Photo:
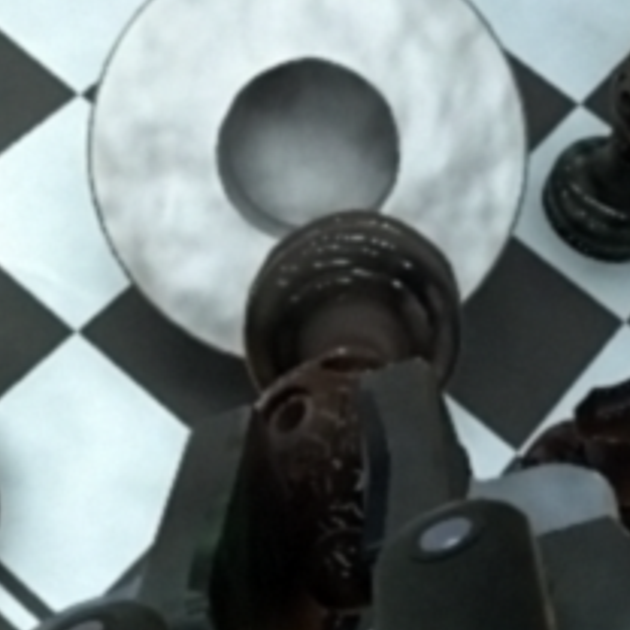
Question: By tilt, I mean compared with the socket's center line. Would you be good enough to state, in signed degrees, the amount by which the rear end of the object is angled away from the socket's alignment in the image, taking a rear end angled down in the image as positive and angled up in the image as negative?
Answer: +11°

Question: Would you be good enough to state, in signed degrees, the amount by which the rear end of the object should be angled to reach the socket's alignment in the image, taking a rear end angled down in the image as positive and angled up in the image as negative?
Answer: -11°

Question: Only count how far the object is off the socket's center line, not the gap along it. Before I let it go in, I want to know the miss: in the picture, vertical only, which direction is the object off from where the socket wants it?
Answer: Down

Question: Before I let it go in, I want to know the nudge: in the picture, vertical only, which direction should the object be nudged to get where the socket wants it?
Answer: Up

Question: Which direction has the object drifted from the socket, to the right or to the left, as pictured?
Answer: It has drifted to the right.
